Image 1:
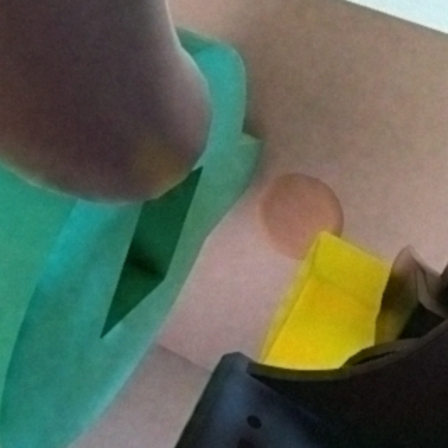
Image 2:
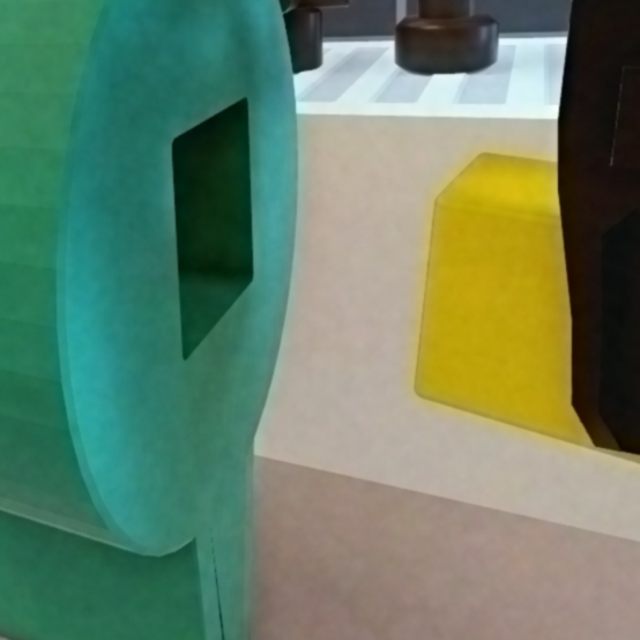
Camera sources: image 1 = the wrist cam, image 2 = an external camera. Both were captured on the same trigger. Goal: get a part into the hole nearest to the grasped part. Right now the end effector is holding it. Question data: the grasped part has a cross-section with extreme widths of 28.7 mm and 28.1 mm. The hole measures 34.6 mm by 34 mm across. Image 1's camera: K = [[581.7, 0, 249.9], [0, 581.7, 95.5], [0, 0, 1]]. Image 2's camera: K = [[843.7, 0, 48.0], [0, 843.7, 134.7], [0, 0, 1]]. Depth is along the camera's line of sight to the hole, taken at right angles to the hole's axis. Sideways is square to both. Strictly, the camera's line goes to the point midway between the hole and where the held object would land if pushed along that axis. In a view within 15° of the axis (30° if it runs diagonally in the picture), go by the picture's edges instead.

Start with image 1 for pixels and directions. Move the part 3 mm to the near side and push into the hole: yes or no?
No. Swing the part's rear end 3 degrees toward the top of the picture and 7 degrees to the near side, pivoting on its leading end. Then make that move, and slide it straight in.
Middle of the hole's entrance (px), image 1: [156, 244]
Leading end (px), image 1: [288, 299]
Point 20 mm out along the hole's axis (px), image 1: [231, 281]
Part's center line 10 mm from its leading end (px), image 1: [327, 321]
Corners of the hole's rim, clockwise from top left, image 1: [144, 199], [204, 164], [165, 278], [98, 341]
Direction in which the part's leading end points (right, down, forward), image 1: [-0.88, -0.45, 0.13]
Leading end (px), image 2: [446, 265]
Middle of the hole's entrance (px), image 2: [217, 218]
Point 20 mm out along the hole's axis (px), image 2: [347, 230]
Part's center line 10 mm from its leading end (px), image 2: [526, 282]
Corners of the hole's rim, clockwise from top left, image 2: [171, 140], [247, 95], [253, 279], [182, 363]
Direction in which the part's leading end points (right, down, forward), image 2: [-0.80, -0.14, 0.58]
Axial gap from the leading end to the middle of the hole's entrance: 34 mm
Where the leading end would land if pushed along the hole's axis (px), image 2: [219, 241]
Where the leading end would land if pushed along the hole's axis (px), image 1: [163, 238]

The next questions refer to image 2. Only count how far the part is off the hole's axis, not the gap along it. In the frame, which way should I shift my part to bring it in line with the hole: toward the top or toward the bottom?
top

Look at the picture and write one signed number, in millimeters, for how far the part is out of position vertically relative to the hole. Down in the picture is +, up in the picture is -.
+4 mm
